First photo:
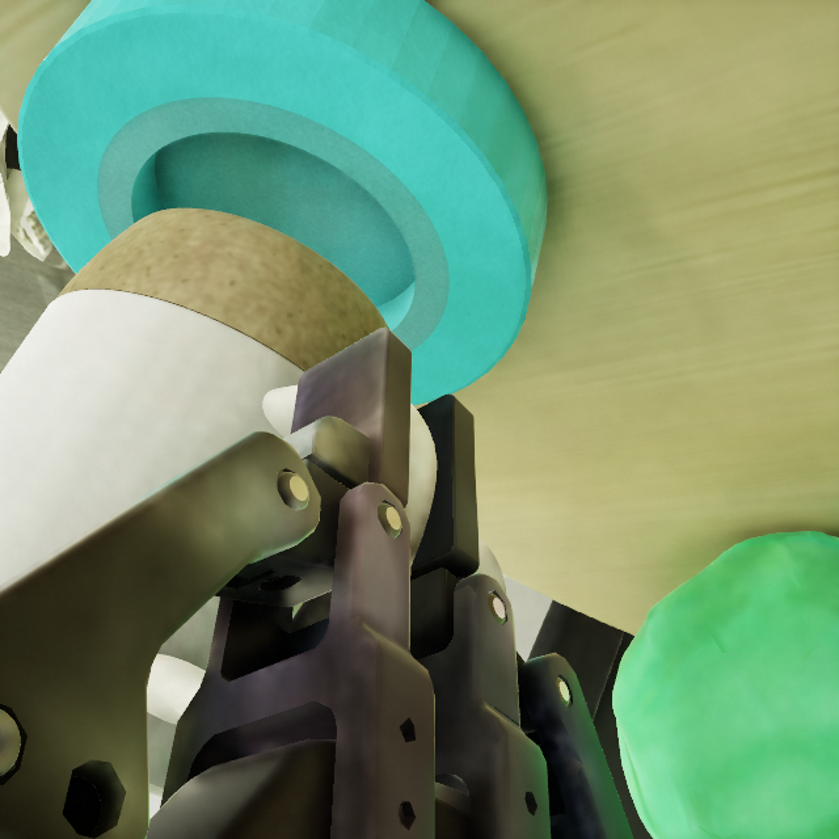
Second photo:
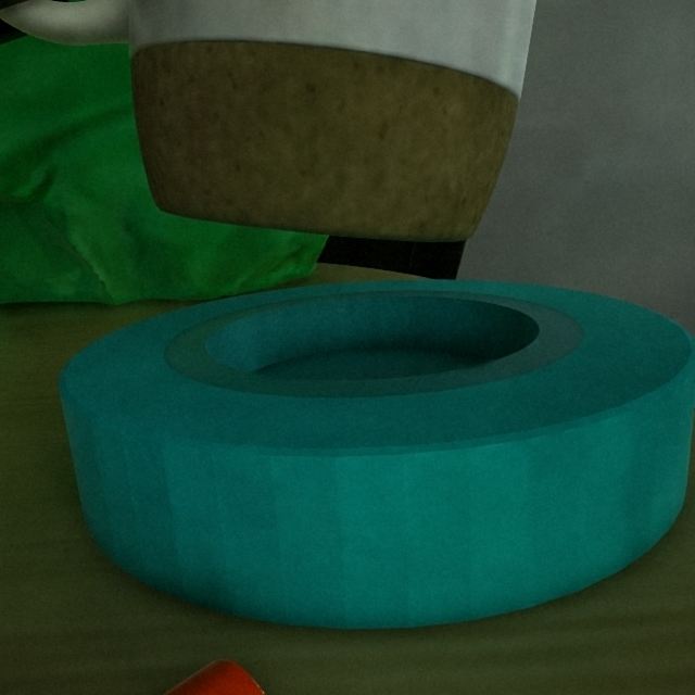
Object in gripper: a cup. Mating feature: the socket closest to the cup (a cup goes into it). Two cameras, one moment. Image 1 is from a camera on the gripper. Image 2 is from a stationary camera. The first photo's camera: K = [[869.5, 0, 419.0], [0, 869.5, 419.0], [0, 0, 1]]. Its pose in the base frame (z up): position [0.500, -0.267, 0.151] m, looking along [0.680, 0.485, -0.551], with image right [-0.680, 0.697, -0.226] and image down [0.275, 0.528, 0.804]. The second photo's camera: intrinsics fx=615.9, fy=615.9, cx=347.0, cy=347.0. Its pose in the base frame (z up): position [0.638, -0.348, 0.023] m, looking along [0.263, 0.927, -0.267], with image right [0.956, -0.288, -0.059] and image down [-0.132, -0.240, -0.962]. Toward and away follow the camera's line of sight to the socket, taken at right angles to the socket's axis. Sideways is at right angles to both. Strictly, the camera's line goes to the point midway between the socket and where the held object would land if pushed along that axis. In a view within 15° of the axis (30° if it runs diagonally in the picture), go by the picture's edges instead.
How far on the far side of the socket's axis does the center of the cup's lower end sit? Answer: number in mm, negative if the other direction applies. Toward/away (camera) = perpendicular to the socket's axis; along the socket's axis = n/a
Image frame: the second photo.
-4
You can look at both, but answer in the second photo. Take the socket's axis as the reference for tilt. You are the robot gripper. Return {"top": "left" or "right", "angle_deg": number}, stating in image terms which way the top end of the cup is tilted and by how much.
{"top": "right", "angle_deg": 9}
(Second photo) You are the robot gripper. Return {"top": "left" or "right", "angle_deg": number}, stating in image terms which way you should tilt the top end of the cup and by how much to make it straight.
{"top": "left", "angle_deg": 9}
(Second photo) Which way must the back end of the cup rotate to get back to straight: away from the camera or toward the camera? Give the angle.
Toward the camera, 2°
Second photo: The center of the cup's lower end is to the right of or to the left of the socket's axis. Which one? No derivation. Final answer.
Left
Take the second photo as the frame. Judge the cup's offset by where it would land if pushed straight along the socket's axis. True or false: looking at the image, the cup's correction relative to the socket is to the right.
True
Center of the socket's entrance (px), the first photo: (273, 256)
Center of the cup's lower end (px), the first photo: (264, 308)
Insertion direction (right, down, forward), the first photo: [0.23, -0.80, 0.55]
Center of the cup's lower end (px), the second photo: (316, 225)
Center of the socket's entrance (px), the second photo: (370, 327)
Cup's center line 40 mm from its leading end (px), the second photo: (331, 46)
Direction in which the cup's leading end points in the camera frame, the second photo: [-0.10, 0.97, 0.24]
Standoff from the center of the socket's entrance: 27 mm
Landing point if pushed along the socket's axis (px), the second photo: (324, 334)
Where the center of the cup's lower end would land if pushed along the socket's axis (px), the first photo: (296, 236)
